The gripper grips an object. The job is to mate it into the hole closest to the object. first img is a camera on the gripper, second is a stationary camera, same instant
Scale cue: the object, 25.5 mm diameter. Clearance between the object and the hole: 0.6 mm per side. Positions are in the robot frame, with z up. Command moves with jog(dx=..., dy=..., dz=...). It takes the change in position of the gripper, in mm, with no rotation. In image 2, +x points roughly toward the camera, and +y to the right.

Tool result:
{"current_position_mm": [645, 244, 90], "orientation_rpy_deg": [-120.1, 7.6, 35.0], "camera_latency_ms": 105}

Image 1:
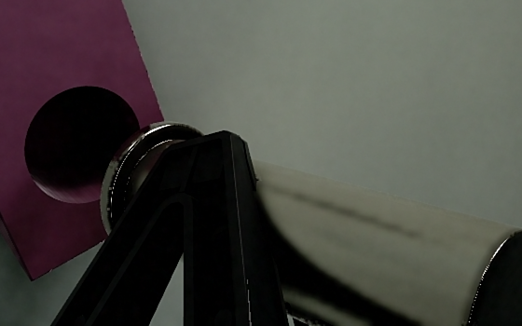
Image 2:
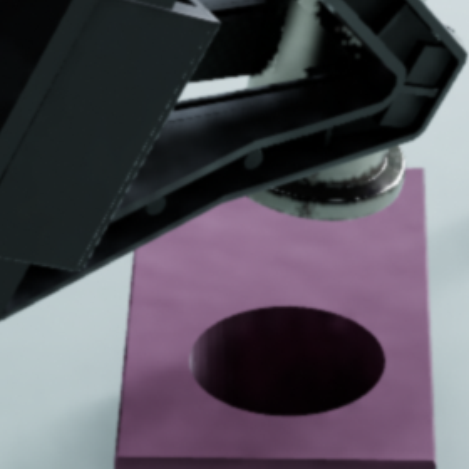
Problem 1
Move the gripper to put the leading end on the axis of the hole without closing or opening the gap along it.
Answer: jog(dx=-2, dy=-2, dz=0)
